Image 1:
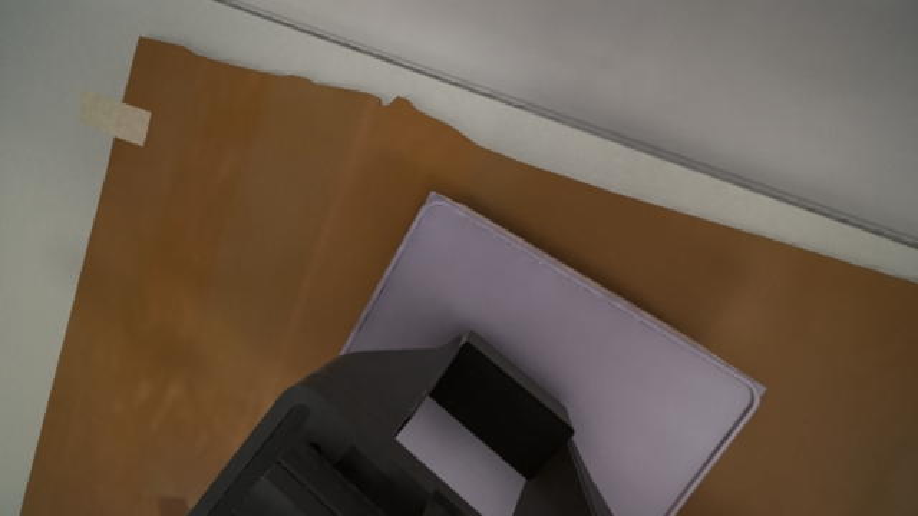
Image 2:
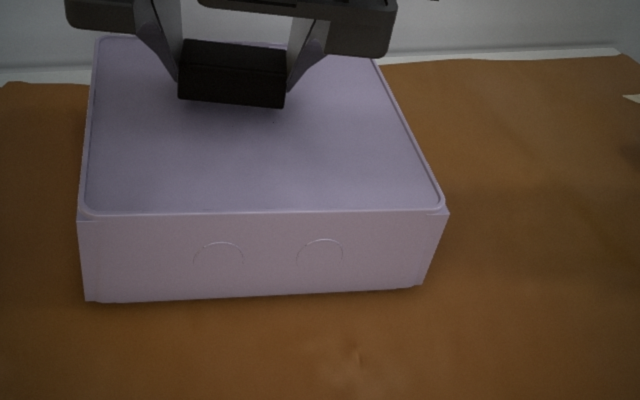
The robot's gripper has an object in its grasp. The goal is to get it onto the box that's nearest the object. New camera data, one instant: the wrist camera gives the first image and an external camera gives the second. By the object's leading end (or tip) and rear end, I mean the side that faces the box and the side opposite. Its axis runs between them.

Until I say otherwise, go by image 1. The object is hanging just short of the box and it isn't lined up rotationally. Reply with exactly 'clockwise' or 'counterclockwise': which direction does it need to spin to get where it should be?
counterclockwise
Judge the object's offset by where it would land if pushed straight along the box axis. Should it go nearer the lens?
No
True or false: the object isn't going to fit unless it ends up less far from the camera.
False
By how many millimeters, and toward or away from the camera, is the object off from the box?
17.1 mm toward the camera.
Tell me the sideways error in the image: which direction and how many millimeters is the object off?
Left, 2.0 mm
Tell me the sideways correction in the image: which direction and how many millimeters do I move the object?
Right, 2.0 mm
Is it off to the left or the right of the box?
left
